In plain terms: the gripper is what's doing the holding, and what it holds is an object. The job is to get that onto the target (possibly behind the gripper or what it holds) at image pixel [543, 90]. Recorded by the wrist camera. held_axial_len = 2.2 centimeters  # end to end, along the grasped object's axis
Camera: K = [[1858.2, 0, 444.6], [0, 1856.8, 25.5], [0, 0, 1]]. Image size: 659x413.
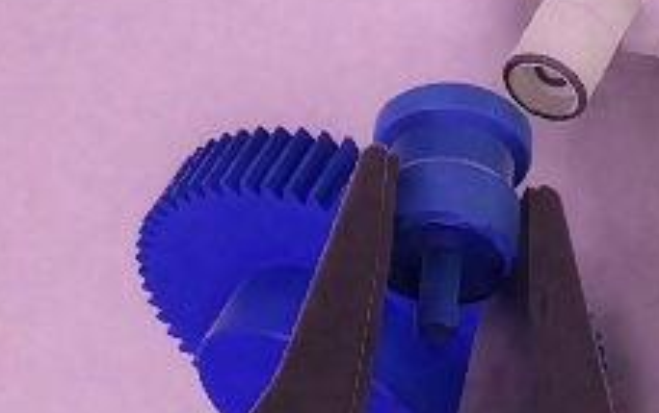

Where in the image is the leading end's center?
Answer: (453, 131)

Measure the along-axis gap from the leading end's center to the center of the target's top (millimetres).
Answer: 5.4

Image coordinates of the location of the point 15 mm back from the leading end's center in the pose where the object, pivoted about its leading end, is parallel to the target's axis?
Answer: (383, 251)

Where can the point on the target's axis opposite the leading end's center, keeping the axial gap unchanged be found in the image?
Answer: (520, 131)

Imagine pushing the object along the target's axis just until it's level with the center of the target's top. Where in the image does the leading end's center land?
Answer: (477, 91)

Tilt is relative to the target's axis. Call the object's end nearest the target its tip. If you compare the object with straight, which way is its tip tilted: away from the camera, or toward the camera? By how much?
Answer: Away from the camera, 7 degrees

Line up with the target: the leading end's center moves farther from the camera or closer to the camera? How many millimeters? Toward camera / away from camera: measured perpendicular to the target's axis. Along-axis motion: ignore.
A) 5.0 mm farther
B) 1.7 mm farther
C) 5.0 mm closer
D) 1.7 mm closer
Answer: C

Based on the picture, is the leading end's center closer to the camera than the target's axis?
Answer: No
